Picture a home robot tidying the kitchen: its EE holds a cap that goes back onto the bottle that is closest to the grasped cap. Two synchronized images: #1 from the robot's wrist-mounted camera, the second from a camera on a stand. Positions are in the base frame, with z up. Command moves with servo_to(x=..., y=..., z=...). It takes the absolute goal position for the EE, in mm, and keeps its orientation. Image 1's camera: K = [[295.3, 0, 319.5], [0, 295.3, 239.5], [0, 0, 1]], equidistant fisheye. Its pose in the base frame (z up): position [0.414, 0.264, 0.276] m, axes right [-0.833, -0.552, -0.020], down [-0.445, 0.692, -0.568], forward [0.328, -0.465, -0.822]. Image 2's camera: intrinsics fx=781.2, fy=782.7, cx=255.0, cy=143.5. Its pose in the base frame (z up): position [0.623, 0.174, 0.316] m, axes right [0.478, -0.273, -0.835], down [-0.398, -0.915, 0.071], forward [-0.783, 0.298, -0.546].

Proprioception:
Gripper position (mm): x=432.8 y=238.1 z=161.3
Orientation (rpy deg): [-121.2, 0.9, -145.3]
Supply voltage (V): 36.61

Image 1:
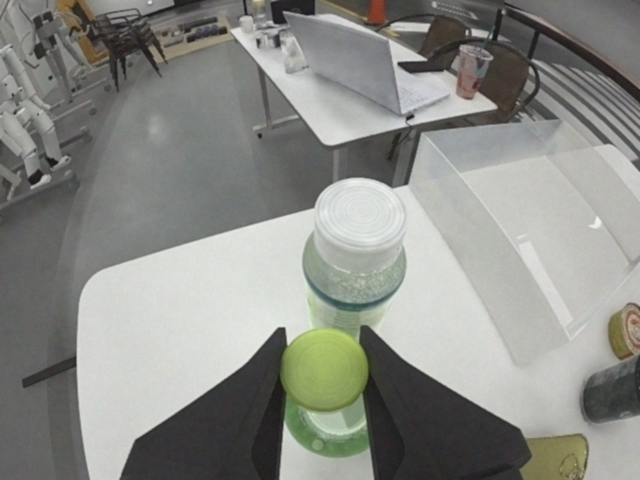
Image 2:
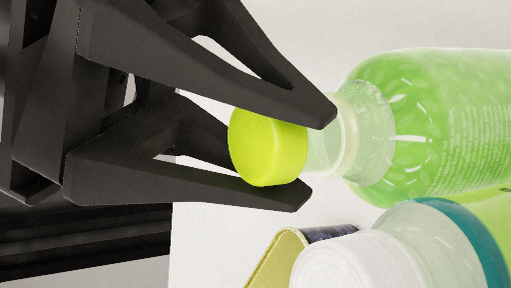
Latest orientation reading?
[-121.2, 0.9, -145.3]

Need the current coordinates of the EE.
x=432.8 y=238.1 z=161.3

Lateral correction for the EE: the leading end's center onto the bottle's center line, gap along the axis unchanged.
servo_to(x=422.4, y=242.0, z=161.3)

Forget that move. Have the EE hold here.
servo_to(x=432.8, y=238.1, z=161.3)
